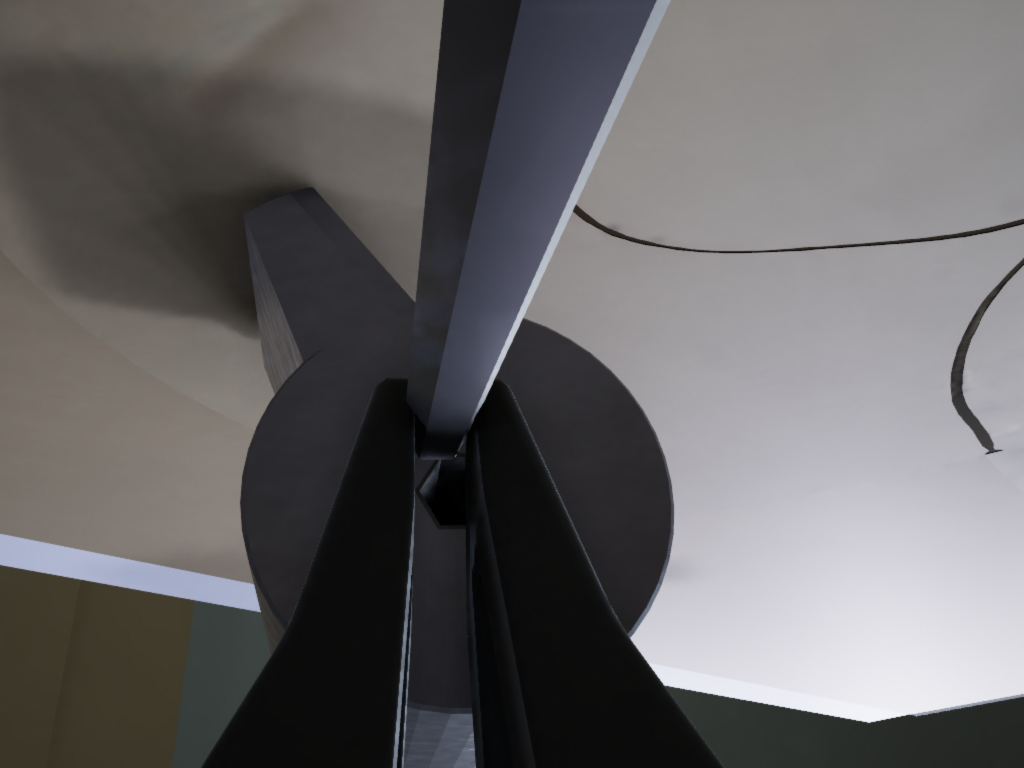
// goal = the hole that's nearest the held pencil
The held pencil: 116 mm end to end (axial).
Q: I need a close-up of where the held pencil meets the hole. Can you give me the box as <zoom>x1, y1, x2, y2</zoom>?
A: <zoom>110, 170, 580, 640</zoom>
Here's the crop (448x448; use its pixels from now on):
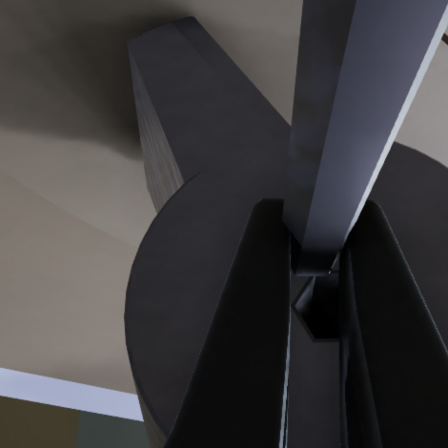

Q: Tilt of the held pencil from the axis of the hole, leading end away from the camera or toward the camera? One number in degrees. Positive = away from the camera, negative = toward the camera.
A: 16

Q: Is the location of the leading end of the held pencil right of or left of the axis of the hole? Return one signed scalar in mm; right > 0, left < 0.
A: -4.4

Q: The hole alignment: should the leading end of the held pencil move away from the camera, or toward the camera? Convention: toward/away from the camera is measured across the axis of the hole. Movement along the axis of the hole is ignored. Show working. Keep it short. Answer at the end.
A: Leading end at x=311, y=249, hole at x=336, y=305
Gap along the axis ≈ 27.8 mm
Pushed straight in, it lands at x=296, y=337
Its miss has a component of 39.0 px toward the camera
Scale that way ≈ 7.0 px/mm
Offset = 39.0 / 7.0 = 5.6 mm
Answer: Away
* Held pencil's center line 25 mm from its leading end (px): x=324, y=203
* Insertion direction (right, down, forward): [-0.13, 0.46, 0.88]
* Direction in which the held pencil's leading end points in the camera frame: [-0.11, 0.20, 0.97]
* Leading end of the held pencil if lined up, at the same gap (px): x=359, y=213
